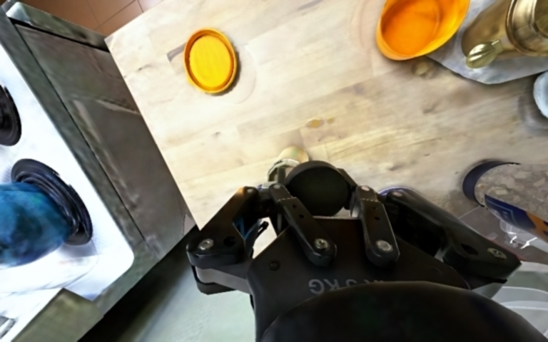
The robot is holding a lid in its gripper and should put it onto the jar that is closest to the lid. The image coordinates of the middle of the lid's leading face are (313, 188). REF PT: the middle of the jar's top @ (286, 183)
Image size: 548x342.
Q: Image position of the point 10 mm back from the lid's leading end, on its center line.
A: (315, 194)
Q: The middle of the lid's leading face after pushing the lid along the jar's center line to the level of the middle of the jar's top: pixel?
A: (312, 176)
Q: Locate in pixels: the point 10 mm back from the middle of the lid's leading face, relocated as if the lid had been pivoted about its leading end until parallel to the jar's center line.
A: (313, 193)
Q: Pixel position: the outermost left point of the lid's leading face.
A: (283, 185)
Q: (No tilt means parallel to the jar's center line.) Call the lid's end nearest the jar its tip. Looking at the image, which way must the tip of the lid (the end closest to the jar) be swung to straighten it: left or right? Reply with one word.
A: right
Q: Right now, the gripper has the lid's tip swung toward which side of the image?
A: Left
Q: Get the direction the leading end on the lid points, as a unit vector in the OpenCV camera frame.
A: [0.04, -0.38, 0.92]
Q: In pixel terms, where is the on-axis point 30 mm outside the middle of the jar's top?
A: (282, 196)
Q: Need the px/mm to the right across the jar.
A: 1.0
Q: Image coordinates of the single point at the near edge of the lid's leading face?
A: (318, 160)
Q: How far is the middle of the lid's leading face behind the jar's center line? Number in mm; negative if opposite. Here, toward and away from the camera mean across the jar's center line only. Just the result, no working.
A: -11.9
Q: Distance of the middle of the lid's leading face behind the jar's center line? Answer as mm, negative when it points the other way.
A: -11.9
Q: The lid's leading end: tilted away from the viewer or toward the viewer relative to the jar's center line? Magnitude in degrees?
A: 4° toward
